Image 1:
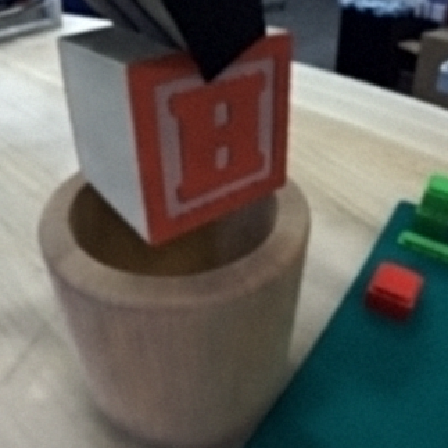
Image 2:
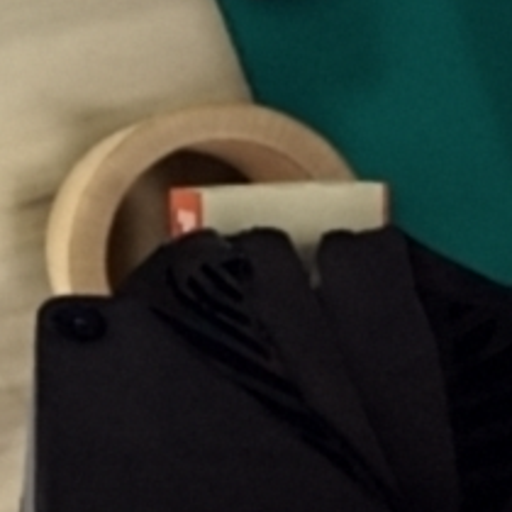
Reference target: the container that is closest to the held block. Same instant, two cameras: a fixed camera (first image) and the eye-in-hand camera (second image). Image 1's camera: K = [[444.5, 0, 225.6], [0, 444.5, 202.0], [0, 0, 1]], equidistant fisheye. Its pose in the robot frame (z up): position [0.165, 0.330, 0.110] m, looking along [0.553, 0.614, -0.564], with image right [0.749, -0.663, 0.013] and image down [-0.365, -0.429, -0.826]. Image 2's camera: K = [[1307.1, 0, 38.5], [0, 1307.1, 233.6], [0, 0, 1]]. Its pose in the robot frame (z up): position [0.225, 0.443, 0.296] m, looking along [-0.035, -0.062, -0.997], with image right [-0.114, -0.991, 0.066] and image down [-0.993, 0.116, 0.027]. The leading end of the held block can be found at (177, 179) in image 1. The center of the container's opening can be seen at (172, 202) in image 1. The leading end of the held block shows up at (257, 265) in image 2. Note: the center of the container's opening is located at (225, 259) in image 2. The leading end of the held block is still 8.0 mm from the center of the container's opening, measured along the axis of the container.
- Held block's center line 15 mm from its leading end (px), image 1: (171, 106)
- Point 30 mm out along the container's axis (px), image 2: (264, 268)
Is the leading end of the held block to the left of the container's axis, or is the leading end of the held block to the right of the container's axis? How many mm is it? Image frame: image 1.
1.3 mm right
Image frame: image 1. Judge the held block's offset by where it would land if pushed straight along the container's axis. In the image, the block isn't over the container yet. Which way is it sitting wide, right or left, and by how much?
Right, 1.3 mm
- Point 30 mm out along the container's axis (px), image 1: (165, 63)
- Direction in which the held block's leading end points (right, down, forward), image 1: [0.02, 0.83, 0.56]
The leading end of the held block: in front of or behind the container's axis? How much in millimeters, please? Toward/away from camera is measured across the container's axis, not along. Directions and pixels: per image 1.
4.0 mm in front
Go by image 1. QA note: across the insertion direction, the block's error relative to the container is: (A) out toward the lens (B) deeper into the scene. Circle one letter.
A
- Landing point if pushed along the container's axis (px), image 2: (247, 263)
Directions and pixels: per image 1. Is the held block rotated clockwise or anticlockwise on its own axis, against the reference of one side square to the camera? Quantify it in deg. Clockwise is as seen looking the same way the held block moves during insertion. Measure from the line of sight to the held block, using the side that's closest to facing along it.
30 degrees anticlockwise
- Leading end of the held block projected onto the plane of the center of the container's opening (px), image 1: (179, 212)
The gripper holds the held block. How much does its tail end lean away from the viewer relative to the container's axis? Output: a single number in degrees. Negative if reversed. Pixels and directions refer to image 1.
1
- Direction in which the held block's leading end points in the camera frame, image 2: [-0.04, -0.05, 1.00]
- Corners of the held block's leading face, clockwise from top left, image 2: (170, 188), (338, 180), (343, 341), (177, 350)
